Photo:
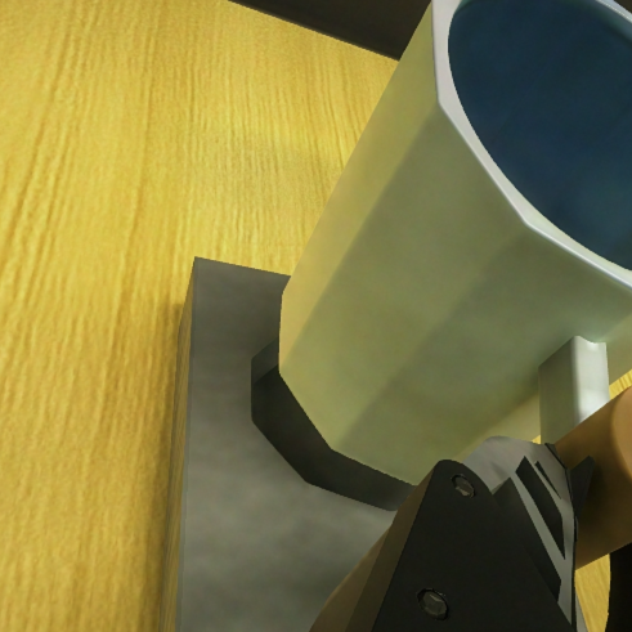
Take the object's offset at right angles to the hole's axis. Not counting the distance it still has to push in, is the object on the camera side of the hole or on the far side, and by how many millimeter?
On the camera side, 13.4 mm.
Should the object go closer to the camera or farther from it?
Farther
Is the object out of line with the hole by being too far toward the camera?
Yes
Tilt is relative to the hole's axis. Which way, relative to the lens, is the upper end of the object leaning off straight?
Toward the lens
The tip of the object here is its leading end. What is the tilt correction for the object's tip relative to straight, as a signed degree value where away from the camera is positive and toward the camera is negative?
-13°
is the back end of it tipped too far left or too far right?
right
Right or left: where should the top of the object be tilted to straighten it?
left
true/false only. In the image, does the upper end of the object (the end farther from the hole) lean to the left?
false
